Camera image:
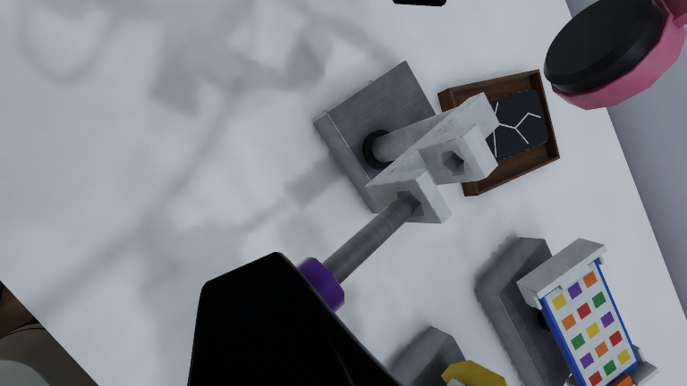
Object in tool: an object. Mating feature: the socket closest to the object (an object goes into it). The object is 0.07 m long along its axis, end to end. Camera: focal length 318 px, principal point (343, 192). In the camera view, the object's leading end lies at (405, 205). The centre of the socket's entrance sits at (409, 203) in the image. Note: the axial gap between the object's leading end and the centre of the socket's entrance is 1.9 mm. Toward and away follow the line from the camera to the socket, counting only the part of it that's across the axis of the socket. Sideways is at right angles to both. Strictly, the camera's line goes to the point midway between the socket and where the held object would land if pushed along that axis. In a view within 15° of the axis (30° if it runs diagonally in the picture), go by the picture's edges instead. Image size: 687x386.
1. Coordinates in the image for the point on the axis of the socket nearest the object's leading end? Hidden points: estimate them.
(406, 206)
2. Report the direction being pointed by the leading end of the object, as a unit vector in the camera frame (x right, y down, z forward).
[0.70, -0.53, 0.48]
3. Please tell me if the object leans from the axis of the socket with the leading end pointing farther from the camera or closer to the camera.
farther
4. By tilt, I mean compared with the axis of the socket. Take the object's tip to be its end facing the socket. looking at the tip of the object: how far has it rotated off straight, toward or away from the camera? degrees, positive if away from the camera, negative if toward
+6°
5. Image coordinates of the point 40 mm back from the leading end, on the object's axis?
(320, 283)
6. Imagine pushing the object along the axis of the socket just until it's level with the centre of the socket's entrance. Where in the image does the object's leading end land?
(408, 202)
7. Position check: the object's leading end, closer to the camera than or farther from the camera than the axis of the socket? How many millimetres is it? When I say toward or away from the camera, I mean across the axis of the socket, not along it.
farther, 0.1 mm
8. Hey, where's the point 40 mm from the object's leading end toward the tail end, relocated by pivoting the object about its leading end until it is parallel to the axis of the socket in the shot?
(319, 287)
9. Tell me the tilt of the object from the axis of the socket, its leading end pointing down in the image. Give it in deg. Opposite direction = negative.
1
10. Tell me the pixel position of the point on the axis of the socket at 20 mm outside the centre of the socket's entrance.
(370, 240)
